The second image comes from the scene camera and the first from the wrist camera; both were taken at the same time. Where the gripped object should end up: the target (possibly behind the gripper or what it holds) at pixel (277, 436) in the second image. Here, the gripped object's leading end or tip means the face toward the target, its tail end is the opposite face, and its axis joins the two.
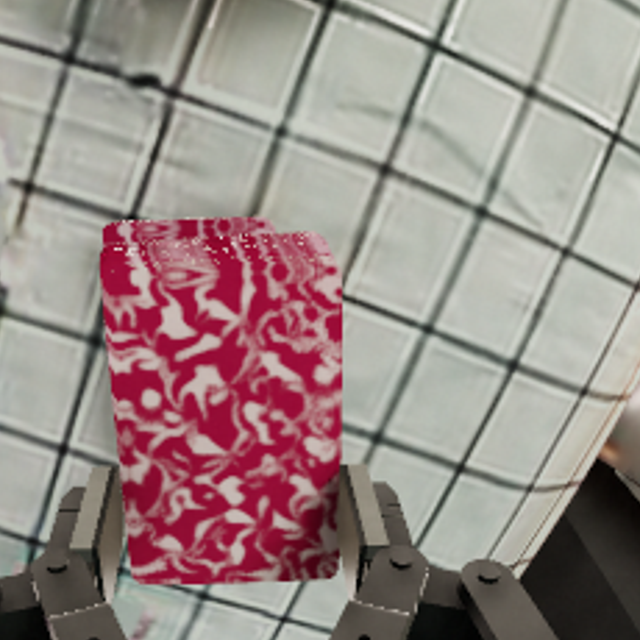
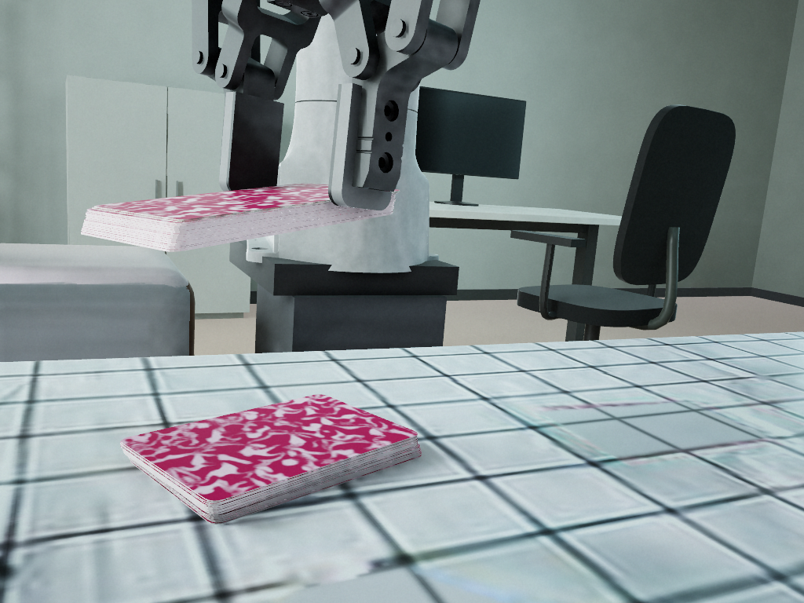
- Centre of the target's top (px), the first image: (191, 341)
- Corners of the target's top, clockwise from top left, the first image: (99, 223), (270, 215), (275, 449), (122, 453)
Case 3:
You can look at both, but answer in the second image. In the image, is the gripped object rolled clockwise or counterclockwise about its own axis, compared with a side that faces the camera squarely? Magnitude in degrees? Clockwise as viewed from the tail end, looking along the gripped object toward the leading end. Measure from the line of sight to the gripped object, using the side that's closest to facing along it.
Counterclockwise, 35.2 degrees
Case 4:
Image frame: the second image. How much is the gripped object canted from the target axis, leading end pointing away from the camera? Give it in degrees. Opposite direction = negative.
3.5
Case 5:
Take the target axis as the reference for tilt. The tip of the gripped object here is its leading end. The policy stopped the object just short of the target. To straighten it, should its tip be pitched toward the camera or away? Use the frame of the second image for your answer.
Its tip should be pitched toward the camera.
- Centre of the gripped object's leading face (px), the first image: (223, 404)
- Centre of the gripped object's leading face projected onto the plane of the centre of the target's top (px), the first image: (226, 320)
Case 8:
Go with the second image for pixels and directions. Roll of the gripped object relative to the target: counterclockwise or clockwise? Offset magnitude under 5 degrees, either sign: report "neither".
neither
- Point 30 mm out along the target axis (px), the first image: (186, 371)
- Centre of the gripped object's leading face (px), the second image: (245, 222)
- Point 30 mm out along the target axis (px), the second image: (281, 353)
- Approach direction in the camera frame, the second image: [-0.07, 0.98, 0.18]
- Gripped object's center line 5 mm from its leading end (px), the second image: (244, 207)
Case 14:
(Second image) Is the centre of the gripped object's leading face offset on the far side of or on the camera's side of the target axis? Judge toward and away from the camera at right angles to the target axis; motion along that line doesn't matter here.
Far side
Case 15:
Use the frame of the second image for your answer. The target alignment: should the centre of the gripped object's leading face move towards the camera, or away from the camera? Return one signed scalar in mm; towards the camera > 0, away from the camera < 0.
6.0
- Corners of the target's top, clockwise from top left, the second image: (115, 439), (320, 392), (423, 433), (212, 503)
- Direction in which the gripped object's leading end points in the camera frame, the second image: [0.03, 0.97, 0.26]
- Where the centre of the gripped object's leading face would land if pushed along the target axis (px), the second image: (239, 429)
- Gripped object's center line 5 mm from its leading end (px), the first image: (222, 410)
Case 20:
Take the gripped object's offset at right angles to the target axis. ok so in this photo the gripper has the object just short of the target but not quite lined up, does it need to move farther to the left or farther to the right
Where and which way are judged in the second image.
farther to the right
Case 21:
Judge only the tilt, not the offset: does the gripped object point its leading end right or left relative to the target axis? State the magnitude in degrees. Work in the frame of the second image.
Right, 6.4 degrees
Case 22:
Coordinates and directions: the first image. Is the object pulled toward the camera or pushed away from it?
pulled
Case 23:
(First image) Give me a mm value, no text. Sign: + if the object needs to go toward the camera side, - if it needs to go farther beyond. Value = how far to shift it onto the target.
-9.1
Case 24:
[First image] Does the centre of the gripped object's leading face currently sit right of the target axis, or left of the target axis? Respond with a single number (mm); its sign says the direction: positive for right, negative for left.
11.5
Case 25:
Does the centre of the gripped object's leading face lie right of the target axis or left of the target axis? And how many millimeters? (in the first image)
Right, 11.5 mm
